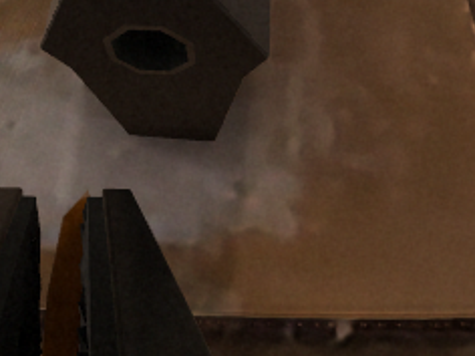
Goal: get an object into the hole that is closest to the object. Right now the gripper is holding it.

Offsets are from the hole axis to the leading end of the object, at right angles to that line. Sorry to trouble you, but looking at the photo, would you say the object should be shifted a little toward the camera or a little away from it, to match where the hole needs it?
toward
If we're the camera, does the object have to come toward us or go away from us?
toward us
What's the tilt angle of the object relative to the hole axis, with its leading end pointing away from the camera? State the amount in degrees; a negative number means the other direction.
-4
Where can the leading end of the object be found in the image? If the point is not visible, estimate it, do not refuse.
[87, 189]
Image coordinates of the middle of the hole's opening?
[149, 51]
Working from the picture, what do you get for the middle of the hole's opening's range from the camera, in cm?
8.6 cm
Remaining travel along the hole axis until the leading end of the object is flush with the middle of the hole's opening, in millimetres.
21.6 mm
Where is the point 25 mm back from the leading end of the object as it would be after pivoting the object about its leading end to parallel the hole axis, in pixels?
[58, 349]
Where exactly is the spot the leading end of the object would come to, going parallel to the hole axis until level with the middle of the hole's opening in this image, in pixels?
[109, 70]
